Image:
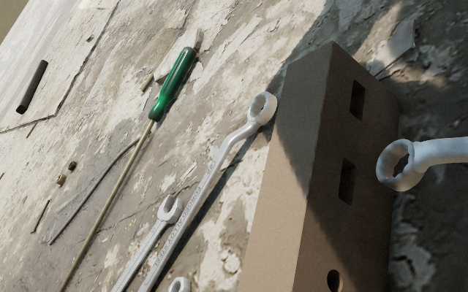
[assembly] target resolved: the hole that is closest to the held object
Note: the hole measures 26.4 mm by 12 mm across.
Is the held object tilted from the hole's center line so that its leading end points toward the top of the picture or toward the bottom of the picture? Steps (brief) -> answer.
Leading end at (381, 173)
30 mm back along its center line: (429, 152)
If it were straight, that would be at (433, 159)
The difference has a component of 7.1 px toward the top of the picture
At about 2.06 px/mm, that's 7.1 / 2.06 = 3.4 mm
Its tail end leans asin(3.4 / 30) = 7° that way, so its leading end points toward the bottom of the picture
Answer: Down
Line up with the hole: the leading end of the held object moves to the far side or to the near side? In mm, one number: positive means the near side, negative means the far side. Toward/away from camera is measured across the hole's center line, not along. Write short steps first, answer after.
Leading end at (381, 173), hole at (347, 181)
Gap along the axis ≈ 20.9 mm
Pushed straight in, it lands at (350, 182)
Its miss has a component of 2.4 px to the far side
Scale that way ≈ 1.06 px/mm
Offset = 2.4 / 1.06 = 2.3 mm
Answer: 2.3
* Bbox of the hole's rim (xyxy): [337, 156, 356, 207]
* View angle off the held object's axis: 55 degrees
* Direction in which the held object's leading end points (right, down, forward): [-0.56, 0.38, 0.73]
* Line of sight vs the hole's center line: 54 degrees
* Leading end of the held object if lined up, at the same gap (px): (378, 172)
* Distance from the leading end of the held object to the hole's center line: 2.6 mm
